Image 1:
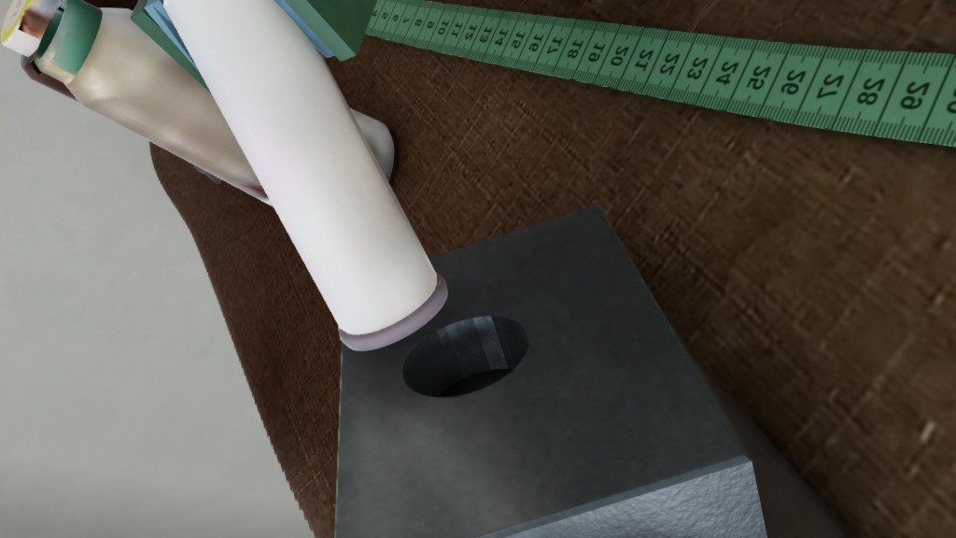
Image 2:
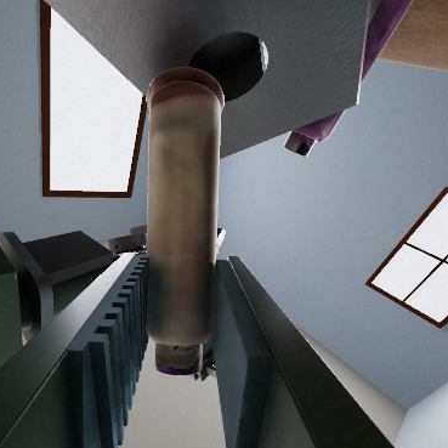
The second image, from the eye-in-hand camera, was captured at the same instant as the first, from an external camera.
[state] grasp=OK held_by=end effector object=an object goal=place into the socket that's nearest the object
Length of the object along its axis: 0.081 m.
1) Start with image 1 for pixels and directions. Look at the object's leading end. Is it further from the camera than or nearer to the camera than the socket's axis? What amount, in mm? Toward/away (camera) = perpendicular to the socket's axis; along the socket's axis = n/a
9.8 mm further

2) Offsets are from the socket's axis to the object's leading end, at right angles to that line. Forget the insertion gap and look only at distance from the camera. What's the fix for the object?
Move it toward the camera.

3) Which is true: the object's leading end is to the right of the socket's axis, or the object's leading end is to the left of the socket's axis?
Left

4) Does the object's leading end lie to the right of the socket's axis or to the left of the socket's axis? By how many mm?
9.7 mm left

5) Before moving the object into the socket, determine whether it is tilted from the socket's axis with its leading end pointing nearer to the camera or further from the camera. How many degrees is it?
5 degrees nearer

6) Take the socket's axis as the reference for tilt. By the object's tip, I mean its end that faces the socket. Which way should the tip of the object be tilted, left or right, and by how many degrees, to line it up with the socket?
Left, 7 degrees

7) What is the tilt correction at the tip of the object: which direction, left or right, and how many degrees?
Left, 7°
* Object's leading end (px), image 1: (396, 315)
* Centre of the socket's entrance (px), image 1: (465, 354)
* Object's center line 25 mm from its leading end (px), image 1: (335, 205)
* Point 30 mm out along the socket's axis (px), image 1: (415, 216)
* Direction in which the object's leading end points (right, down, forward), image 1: [0.42, 0.83, 0.37]
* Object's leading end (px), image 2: (185, 98)
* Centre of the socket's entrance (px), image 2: (225, 73)
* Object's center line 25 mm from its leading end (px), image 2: (183, 180)
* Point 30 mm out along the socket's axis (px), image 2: (238, 167)
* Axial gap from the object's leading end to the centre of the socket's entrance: 8.0 mm
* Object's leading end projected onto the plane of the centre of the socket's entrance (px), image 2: (182, 73)
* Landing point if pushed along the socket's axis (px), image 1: (409, 348)

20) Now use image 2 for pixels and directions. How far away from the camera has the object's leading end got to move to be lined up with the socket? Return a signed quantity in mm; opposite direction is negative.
4.6
